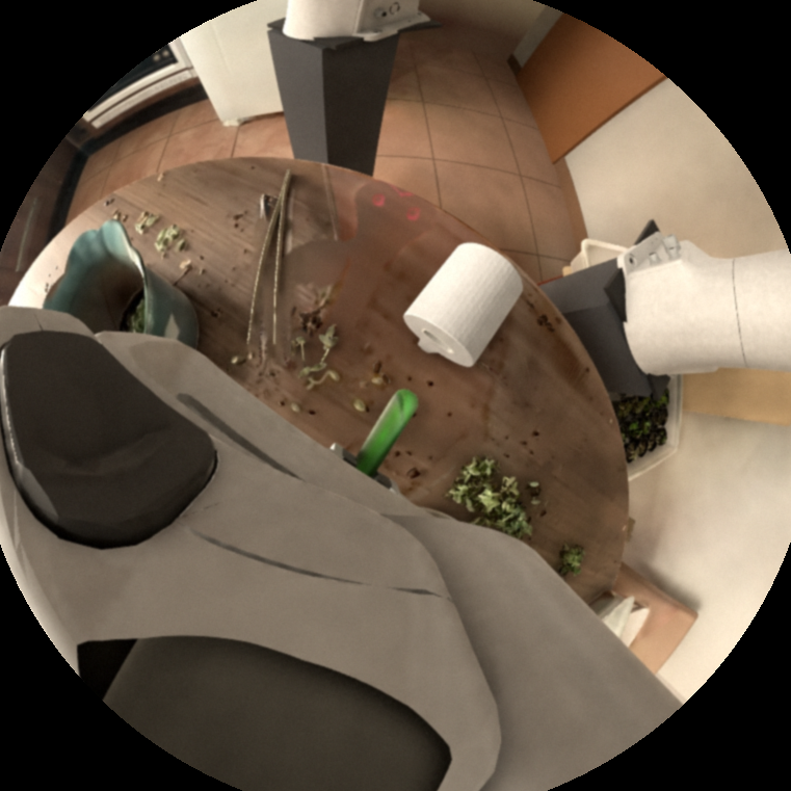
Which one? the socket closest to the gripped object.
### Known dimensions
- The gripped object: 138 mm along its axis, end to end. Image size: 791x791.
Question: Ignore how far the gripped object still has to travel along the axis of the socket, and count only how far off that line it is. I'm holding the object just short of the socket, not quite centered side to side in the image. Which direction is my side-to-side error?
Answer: Rightward.
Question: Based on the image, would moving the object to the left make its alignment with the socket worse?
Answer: No
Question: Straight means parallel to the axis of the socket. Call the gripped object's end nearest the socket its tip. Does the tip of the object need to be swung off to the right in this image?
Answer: Yes.
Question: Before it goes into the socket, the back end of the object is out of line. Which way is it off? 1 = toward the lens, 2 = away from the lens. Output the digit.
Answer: 1
